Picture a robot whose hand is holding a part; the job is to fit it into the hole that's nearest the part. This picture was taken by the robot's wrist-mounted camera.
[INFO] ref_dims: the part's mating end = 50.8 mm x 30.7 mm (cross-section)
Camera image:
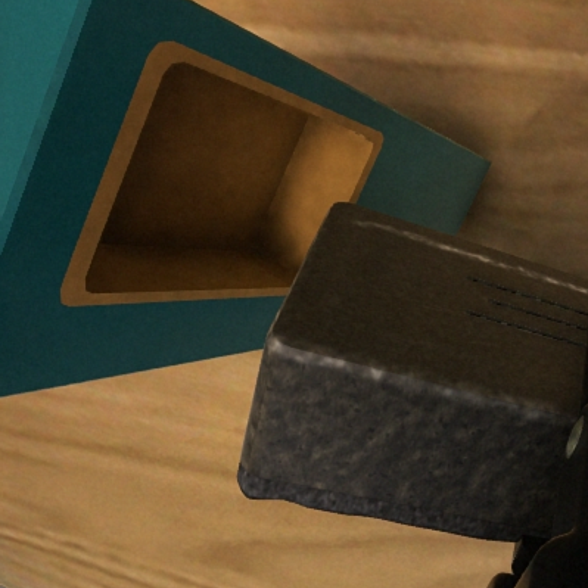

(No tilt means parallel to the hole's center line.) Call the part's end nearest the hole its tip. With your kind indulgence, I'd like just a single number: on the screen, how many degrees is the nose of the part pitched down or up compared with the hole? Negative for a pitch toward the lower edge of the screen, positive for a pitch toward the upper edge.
-16°

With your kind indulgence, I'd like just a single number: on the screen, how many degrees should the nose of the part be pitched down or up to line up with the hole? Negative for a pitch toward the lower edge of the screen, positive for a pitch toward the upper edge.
+16°

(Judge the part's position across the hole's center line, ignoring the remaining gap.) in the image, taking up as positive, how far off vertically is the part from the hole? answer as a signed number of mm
-15.8 mm

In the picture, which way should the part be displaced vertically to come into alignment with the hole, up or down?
Up

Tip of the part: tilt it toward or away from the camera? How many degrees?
Away, 23°

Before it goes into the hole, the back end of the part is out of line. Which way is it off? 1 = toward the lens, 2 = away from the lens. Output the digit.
2
